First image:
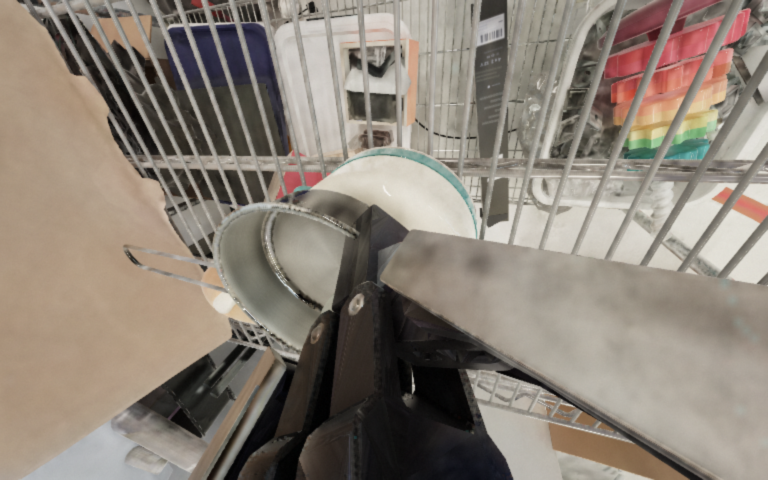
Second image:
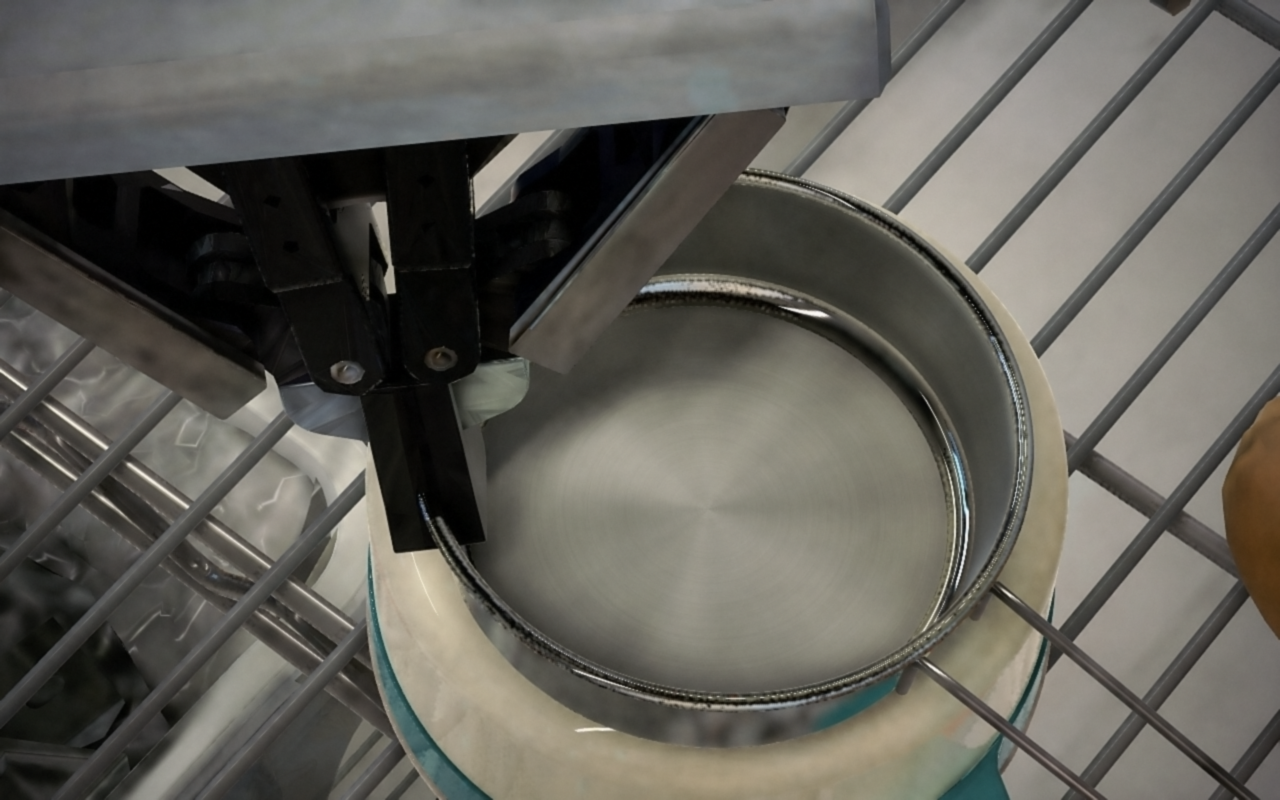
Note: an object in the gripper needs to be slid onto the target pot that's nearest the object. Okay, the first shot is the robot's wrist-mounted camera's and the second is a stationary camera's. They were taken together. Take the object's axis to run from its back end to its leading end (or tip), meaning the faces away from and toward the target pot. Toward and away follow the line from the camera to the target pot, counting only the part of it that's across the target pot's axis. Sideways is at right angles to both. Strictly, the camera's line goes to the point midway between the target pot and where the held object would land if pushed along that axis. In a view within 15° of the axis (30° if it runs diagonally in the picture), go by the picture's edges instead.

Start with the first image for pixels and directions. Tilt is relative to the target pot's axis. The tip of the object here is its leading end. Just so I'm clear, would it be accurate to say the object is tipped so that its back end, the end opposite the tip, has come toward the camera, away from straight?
No

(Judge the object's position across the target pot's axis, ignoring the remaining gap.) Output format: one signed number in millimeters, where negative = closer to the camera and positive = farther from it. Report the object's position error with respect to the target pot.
-10.2

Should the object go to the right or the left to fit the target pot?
It should go to the right.
